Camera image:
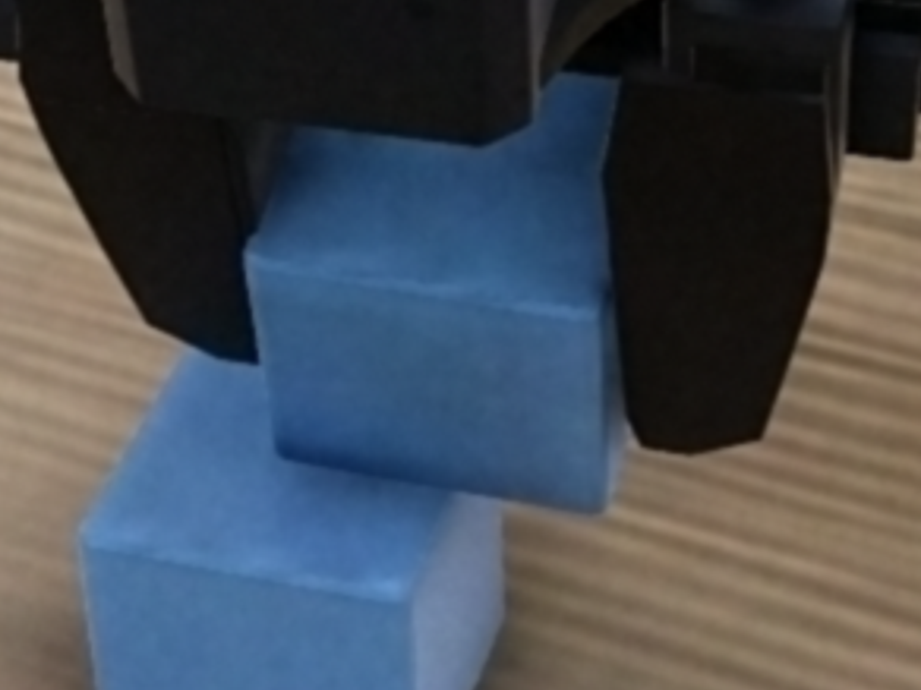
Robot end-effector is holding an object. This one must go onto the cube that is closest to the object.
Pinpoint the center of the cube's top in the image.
x=290, y=457
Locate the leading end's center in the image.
x=477, y=361
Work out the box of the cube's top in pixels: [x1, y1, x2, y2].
[71, 337, 499, 592]
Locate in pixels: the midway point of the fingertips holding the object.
x=471, y=333
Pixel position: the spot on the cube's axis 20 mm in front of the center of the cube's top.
x=281, y=266
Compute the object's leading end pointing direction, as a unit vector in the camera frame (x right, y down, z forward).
[0.15, 0.68, 0.71]
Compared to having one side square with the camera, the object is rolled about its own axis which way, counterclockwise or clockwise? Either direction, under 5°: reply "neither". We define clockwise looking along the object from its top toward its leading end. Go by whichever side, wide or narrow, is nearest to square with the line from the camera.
Clockwise
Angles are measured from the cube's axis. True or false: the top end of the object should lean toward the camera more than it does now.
False
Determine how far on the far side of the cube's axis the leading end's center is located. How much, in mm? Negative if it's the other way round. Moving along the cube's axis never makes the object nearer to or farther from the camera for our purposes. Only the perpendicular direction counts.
7.7
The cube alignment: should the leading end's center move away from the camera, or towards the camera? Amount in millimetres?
Towards, 7.7 mm
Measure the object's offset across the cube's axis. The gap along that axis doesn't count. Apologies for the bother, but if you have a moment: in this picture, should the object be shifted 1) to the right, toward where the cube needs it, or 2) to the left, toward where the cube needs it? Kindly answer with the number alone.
2
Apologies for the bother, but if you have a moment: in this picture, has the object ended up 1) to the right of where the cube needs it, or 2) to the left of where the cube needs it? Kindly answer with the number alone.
1
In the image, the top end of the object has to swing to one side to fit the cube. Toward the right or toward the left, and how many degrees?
Toward the right, 4°
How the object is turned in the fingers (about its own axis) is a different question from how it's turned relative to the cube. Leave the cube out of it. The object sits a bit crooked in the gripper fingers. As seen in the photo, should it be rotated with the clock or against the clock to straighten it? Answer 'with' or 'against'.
against
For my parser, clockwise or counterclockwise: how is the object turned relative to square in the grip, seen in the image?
clockwise
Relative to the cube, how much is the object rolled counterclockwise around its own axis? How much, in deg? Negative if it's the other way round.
0
